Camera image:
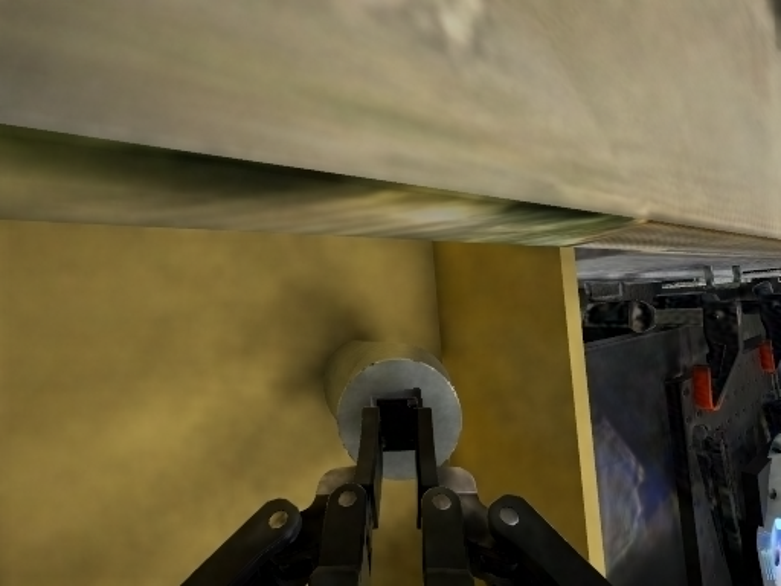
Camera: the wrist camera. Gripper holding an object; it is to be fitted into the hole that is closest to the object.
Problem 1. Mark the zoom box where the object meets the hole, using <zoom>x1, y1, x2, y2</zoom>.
<zoom>290, 320, 450, 480</zoom>
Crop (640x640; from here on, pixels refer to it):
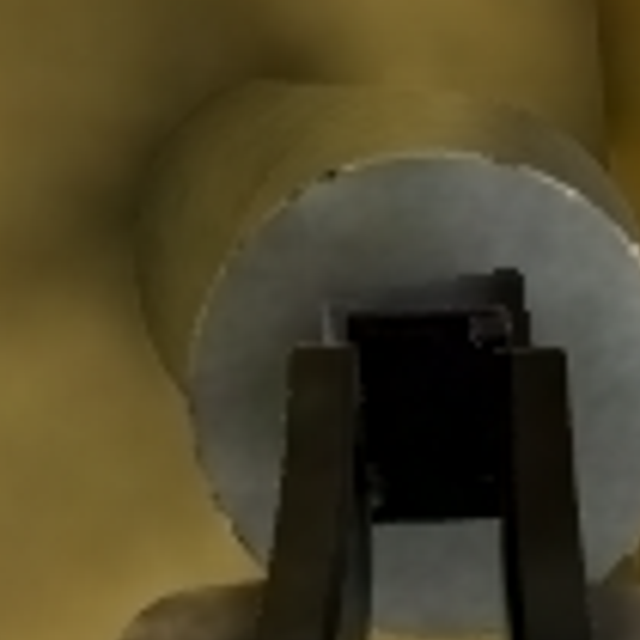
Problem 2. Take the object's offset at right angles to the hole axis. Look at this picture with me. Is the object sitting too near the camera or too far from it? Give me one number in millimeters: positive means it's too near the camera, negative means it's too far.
+1.5 mm
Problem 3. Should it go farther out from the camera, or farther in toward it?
Farther out from the camera, 1.5 mm.
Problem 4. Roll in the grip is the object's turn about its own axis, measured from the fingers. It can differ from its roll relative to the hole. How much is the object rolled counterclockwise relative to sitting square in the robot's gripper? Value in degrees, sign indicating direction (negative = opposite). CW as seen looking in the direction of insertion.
-1
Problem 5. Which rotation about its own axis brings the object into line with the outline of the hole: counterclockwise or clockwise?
counterclockwise
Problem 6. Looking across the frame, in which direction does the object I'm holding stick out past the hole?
To the left.
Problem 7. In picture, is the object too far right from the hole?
No
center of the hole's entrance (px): (436, 399)
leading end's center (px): (425, 400)
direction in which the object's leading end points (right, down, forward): [0.01, -0.14, 0.99]
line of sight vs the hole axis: 22°
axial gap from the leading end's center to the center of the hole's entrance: 4.1 mm
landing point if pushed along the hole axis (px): (426, 385)
